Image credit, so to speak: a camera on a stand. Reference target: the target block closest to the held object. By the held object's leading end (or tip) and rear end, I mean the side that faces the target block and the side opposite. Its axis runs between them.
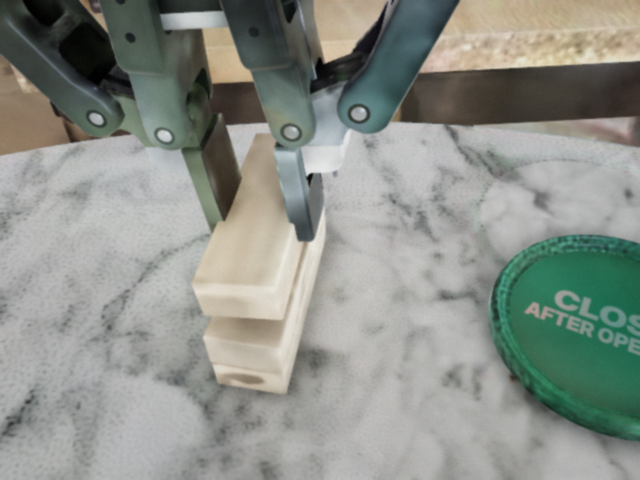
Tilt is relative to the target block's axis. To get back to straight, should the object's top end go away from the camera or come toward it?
Toward
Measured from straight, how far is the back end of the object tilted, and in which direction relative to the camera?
4°, away from the camera
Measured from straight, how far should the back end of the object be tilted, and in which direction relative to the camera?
4°, toward the camera
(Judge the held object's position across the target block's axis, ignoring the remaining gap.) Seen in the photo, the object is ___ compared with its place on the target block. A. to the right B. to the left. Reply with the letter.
A
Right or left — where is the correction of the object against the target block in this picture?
Left
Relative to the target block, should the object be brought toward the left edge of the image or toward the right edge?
It should be brought toward the left edge.
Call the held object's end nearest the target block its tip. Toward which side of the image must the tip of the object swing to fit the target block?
Left
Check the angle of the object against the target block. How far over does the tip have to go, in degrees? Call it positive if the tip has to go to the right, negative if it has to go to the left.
-5°
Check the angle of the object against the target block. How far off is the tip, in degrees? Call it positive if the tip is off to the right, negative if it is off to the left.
+5°
